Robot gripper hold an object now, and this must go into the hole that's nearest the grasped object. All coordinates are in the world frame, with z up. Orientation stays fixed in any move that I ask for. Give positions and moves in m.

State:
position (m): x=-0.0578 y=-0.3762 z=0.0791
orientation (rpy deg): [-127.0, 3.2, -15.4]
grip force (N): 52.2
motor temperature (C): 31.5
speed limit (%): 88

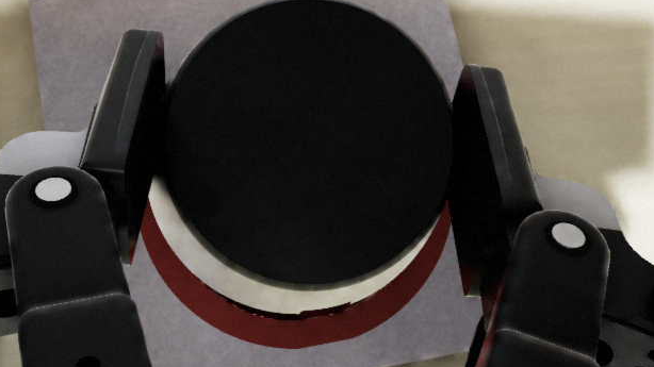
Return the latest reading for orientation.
[-127.0, 3.2, -15.4]
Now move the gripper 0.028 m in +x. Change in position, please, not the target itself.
x=0.0280 y=0.0000 z=0.0000
